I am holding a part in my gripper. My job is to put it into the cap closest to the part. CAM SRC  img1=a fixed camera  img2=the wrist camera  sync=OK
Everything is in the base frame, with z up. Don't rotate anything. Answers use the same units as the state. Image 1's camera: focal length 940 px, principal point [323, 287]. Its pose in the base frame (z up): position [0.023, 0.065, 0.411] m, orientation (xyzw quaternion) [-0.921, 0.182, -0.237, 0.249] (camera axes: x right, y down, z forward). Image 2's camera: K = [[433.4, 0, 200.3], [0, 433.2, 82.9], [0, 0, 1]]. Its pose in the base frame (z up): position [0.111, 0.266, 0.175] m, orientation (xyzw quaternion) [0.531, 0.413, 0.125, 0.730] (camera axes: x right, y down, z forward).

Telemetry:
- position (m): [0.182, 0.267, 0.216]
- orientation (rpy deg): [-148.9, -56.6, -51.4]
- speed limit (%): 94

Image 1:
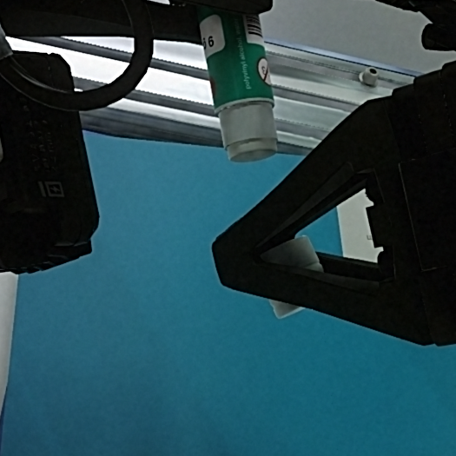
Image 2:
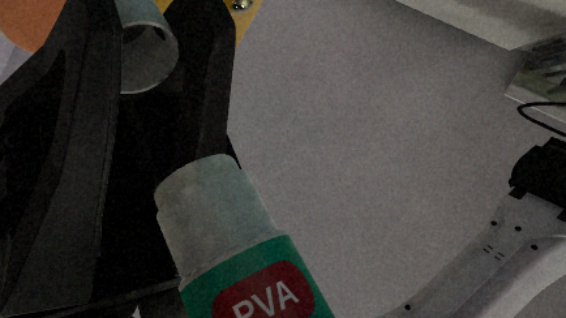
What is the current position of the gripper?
[0.182, 0.267, 0.216]
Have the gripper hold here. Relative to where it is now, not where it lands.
[0.000, 0.000, 0.000]
